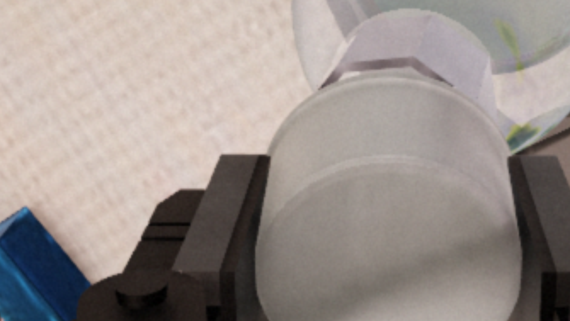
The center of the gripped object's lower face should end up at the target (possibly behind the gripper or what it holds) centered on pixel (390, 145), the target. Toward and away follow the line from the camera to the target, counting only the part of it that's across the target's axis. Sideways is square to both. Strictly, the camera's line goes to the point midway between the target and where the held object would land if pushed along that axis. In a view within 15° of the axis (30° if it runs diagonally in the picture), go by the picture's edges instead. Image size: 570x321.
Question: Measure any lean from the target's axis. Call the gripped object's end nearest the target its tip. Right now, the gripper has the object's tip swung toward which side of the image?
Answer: Left

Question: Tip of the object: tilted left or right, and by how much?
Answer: Left by 11°

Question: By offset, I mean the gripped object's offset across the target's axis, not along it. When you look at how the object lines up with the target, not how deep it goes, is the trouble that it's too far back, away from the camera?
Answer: Yes

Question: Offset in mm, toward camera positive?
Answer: -3.1 mm

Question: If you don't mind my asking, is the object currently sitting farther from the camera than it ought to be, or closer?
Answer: farther

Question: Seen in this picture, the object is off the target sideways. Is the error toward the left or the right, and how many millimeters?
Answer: Toward the right, 1.8 mm

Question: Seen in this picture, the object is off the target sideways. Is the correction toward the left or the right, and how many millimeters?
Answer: Toward the left, 1.8 mm
